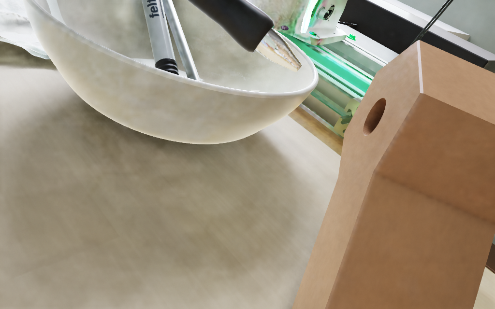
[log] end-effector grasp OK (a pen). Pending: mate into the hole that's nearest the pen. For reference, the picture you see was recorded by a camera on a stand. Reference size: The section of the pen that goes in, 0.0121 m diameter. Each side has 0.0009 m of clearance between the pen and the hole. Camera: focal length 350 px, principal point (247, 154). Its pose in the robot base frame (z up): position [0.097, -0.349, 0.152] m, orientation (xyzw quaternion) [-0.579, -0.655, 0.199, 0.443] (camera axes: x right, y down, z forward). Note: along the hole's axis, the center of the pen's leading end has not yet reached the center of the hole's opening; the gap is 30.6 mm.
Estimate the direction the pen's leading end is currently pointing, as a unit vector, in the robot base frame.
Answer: [0.35, 0.90, -0.25]
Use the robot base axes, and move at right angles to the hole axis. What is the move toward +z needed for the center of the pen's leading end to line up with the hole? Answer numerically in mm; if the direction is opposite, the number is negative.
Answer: -6.9
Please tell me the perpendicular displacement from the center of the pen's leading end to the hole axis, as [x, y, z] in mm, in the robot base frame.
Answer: [-6.9, 1.7, -6.9]
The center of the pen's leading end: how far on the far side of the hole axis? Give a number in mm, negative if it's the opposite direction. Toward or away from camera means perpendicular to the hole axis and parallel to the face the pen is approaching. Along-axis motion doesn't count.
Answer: -8.9
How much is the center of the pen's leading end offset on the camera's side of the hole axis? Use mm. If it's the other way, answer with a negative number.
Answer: 8.9
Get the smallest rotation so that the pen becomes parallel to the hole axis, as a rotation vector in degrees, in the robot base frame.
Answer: [14, -4, 7]
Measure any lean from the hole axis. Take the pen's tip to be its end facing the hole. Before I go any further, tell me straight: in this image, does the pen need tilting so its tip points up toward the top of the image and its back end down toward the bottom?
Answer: Yes
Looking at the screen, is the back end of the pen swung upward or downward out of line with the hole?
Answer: upward
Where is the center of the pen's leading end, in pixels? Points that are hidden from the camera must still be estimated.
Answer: (299, 68)
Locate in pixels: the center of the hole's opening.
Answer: (373, 116)
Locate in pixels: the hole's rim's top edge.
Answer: (383, 97)
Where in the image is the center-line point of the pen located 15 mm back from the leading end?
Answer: (261, 37)
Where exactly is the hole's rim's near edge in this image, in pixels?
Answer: (380, 120)
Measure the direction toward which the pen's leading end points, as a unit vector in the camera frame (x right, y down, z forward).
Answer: [0.78, 0.63, 0.08]
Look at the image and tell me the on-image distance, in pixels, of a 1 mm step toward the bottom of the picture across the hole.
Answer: 3.0
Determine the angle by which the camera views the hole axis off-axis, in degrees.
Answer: 72
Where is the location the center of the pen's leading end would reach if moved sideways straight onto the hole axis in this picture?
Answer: (291, 81)
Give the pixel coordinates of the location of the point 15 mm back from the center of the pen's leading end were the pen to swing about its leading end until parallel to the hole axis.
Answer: (254, 49)
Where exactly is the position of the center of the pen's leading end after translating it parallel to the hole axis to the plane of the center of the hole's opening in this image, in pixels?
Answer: (389, 107)
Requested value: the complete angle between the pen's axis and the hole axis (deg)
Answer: 16
